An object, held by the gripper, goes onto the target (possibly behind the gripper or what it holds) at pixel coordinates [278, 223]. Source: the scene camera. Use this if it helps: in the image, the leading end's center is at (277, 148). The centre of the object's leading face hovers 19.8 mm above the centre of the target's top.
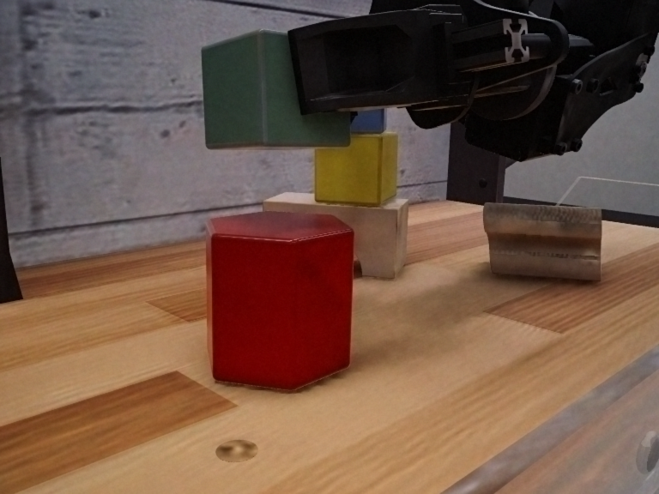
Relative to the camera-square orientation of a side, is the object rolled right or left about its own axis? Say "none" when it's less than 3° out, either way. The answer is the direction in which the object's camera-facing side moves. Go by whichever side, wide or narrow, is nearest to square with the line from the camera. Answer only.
Right

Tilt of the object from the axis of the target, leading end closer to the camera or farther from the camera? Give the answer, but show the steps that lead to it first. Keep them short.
If it were straight, the object would be seen about 86° from end-on
It's seen about 91° from end-on
Its rear end leans 91 - 86 = 5° farther from the camera, so its leading end points closer to the camera
So: Closer

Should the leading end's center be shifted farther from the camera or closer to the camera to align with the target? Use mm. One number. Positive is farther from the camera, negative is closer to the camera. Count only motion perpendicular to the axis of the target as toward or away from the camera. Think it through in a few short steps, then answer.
Leading end at (277, 148), target at (278, 223)
Gap along the axis ≈ 19.8 mm
Pushed straight on, it lands at (277, 219)
Its miss has a component of 3.7 px farther from the camera
Scale that way ≈ 0.67 px/mm
Offset = 3.7 / 0.67 = 5.5 mm
So: -5.5
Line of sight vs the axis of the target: 79°
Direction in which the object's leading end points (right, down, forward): [0.01, 0.99, 0.13]
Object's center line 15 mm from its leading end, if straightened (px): (277, 92)
